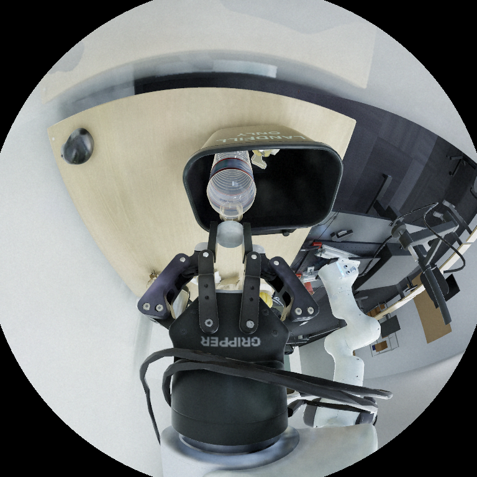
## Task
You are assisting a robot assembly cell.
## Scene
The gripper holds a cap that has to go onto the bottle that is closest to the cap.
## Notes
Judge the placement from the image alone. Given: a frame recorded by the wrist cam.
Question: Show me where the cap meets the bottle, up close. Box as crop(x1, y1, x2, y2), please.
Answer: crop(180, 170, 280, 270)
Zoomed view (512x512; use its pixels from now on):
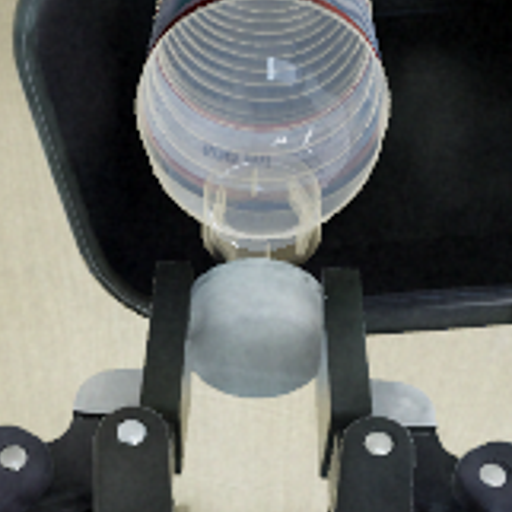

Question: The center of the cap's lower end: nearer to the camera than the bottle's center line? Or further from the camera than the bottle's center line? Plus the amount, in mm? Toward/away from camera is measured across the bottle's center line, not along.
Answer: Further, 3.9 mm

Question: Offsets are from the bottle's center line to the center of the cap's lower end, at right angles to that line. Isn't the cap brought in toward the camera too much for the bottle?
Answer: No

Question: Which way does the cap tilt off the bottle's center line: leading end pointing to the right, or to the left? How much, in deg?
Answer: 0°
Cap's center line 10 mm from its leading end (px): [256, 349]
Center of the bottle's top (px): [261, 233]
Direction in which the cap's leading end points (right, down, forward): [-0.02, -0.75, 0.66]
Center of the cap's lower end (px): [256, 311]
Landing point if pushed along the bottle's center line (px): [257, 247]
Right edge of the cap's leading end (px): [330, 311]
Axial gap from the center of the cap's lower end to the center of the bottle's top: 19.3 mm
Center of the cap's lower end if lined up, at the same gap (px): [261, 297]
